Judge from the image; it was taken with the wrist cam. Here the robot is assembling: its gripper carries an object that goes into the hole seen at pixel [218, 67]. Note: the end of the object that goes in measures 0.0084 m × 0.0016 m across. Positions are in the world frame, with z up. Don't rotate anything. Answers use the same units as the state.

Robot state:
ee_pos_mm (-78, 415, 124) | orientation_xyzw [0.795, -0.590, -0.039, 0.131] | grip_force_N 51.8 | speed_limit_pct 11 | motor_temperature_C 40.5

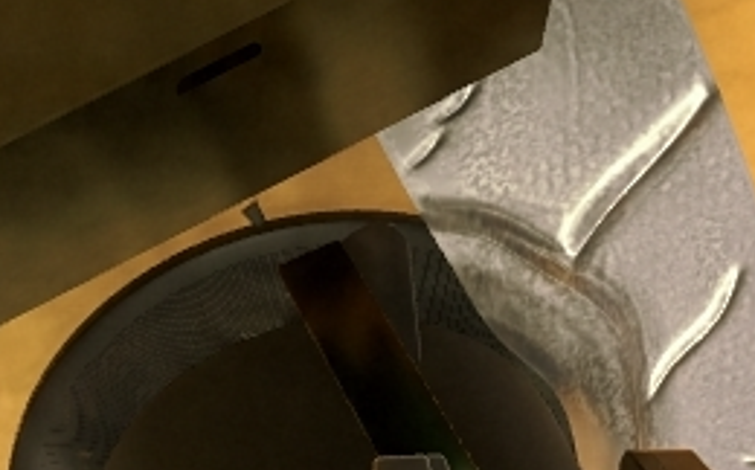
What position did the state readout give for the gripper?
(-78, 415, 124)
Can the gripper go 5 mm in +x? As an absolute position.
(-73, 415, 124)
